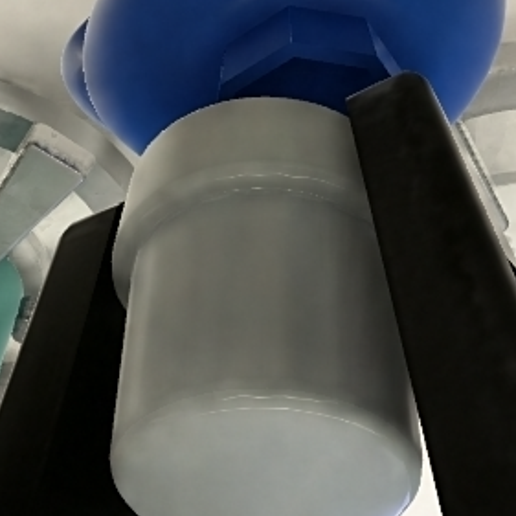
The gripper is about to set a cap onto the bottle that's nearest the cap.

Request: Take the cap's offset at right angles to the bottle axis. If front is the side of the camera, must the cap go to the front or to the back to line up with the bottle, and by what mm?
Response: To the front, 4.7 mm.
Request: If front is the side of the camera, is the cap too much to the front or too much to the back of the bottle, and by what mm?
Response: Too much to the back, 4.7 mm.
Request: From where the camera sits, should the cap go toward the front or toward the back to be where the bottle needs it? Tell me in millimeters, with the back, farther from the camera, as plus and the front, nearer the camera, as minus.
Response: -4.7 mm
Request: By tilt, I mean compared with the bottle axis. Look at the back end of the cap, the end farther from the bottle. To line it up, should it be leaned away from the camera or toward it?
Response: Toward it
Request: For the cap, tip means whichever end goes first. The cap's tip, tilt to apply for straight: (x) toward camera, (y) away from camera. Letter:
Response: y
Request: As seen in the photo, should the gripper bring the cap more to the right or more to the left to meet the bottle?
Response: It should bring it more to the right.
